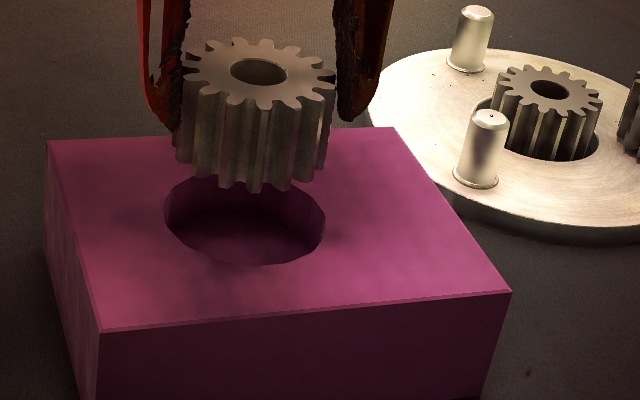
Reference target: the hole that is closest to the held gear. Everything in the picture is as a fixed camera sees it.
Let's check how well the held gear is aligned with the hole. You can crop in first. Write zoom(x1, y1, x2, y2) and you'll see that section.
zoom(160, 50, 450, 340)
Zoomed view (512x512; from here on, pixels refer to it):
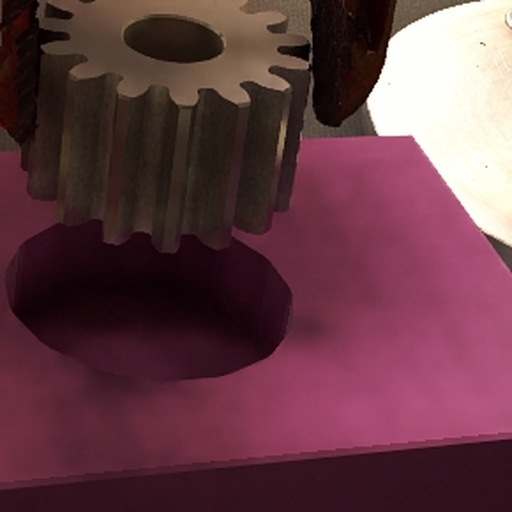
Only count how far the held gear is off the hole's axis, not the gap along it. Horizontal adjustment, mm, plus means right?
1.6 mm
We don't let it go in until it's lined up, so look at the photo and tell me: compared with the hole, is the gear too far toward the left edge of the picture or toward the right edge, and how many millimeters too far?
Toward the left edge, 1.6 mm
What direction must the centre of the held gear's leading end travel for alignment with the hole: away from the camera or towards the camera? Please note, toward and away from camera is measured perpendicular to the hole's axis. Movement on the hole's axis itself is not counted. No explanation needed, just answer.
towards
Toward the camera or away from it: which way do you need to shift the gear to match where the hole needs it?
Toward
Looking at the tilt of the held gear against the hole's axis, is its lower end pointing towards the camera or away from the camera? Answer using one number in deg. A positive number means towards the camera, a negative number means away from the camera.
1
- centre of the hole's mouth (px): (150, 291)
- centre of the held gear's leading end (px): (156, 180)
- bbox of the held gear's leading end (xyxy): [21, 114, 290, 254]
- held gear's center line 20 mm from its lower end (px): (170, 66)
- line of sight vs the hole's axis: 56°
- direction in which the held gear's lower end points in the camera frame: [-0.13, 0.83, 0.53]
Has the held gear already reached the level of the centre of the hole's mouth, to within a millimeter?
no
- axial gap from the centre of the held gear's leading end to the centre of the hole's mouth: 19.7 mm
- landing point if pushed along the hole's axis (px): (142, 284)
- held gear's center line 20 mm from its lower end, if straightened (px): (172, 68)
